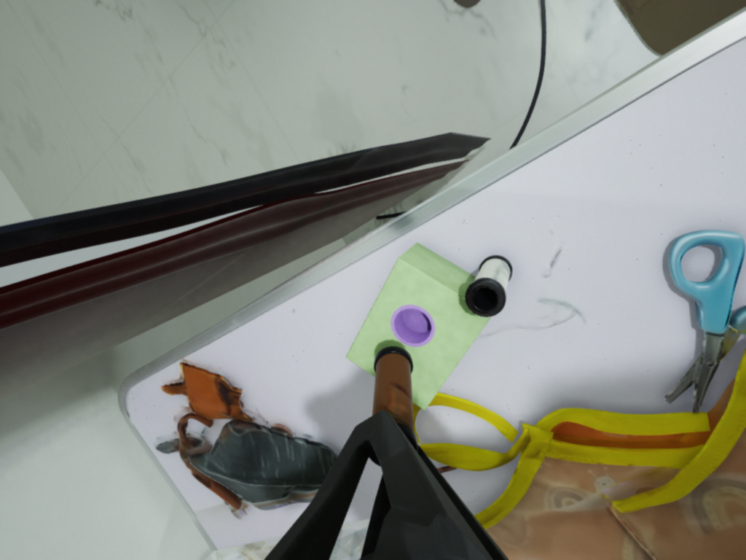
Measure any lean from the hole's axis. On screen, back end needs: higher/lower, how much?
Higher, 4°
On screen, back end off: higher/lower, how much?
Lower, 4°
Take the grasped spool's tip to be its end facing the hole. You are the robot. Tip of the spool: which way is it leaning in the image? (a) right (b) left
b
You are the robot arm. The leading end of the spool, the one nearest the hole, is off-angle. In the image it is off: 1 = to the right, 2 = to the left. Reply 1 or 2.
2
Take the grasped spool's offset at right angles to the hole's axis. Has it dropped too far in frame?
Yes
